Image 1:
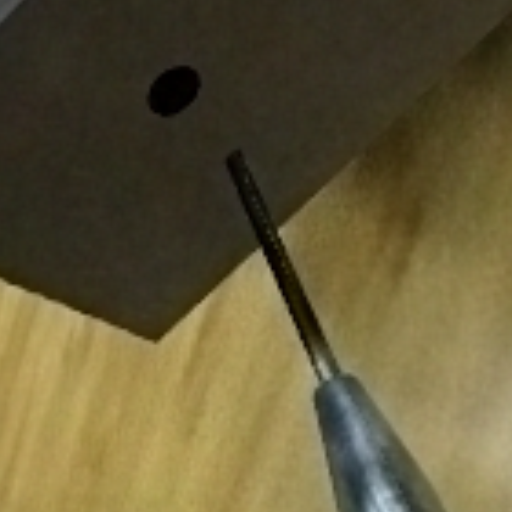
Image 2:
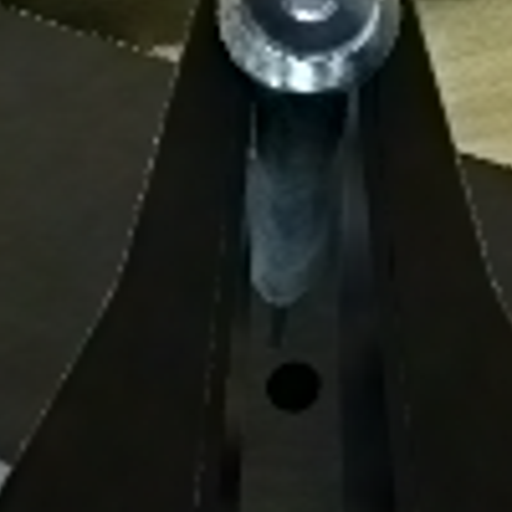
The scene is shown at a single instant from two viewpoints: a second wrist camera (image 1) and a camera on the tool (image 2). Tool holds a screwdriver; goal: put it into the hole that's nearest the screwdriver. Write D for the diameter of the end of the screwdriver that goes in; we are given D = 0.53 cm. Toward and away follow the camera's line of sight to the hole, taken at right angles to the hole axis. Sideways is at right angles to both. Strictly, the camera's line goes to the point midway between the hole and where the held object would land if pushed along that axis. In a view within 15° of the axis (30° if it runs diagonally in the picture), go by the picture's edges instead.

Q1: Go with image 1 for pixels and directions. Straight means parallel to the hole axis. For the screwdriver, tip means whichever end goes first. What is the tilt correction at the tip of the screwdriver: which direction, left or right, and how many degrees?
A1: Left, 12.8°
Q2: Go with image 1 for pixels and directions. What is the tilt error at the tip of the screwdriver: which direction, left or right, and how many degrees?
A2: Right, 12.8°
